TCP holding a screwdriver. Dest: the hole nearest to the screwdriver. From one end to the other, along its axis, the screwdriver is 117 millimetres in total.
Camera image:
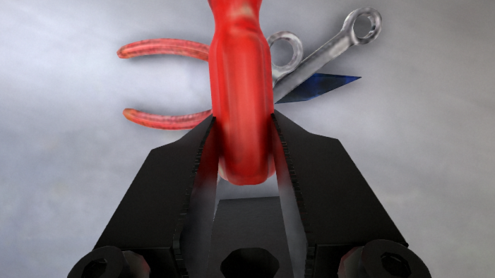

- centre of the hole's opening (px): (249, 265)
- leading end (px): (247, 180)
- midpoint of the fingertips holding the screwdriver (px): (244, 116)
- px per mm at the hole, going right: 2.7
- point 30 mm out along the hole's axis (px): (243, 188)
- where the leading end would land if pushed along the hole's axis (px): (254, 268)
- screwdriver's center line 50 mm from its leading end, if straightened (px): (236, 36)

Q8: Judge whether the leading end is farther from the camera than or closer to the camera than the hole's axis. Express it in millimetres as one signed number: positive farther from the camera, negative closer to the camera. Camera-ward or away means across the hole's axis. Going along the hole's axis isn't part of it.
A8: -2

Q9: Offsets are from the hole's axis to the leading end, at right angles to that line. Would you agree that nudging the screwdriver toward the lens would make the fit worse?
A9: Yes

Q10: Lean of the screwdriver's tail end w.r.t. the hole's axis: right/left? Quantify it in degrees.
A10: right, 1 deg
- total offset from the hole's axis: 3 mm
